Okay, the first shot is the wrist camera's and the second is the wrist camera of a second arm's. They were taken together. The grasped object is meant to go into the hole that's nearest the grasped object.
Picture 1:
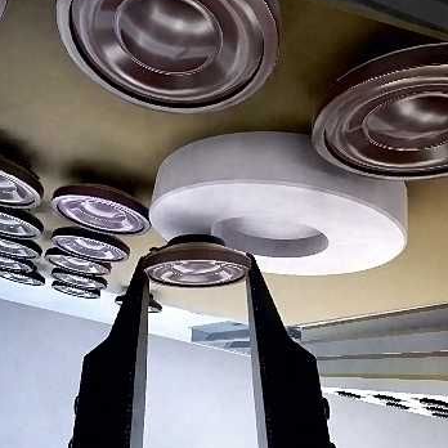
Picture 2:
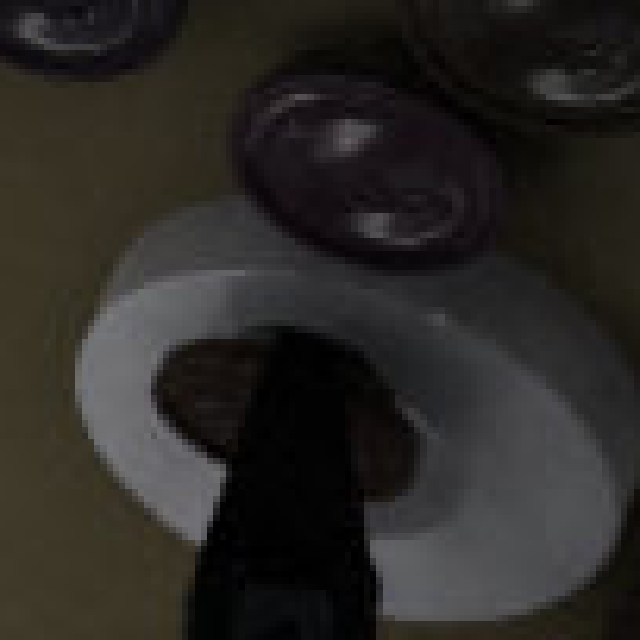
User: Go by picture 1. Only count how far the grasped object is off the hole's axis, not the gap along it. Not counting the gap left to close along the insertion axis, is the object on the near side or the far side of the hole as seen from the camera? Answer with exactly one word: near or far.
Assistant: far
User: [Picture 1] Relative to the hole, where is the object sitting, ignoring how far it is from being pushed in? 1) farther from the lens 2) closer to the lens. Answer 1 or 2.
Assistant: 1
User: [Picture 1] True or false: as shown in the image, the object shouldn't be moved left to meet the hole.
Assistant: True
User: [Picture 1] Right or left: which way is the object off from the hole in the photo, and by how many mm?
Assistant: Left, 21 mm
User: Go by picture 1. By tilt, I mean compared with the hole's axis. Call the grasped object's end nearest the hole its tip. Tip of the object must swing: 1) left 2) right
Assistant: 2
